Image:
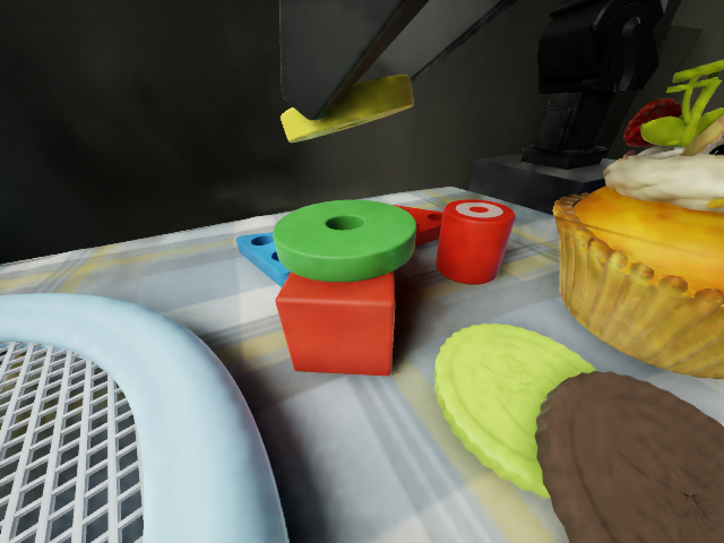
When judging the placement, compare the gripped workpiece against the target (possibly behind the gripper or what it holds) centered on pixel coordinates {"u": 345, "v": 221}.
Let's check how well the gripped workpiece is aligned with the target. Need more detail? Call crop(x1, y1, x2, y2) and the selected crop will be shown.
crop(240, 60, 480, 300)
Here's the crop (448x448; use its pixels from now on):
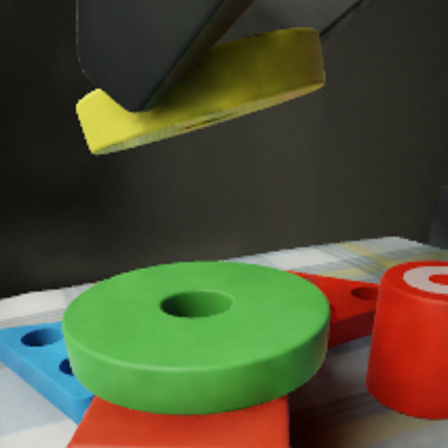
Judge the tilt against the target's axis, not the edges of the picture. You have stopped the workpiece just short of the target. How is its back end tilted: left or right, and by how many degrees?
Left, 12.7°
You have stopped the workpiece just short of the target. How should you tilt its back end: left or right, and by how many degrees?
Right, 12.7°
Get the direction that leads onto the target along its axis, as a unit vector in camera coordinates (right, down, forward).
[0.03, 0.83, 0.55]
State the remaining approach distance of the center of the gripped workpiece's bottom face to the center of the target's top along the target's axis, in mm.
24.3 mm
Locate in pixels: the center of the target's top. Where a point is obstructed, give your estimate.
(196, 301)
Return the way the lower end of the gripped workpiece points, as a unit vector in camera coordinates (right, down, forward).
[0.25, 0.85, 0.45]
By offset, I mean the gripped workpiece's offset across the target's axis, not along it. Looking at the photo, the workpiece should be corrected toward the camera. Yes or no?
Yes
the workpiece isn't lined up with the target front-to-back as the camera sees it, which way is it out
back, away from the camera
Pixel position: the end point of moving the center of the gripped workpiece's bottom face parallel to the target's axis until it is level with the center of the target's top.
(212, 252)
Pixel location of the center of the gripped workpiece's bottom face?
(206, 122)
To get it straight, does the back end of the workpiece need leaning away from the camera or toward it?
Toward the camera
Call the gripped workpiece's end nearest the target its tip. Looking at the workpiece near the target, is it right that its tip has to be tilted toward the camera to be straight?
No
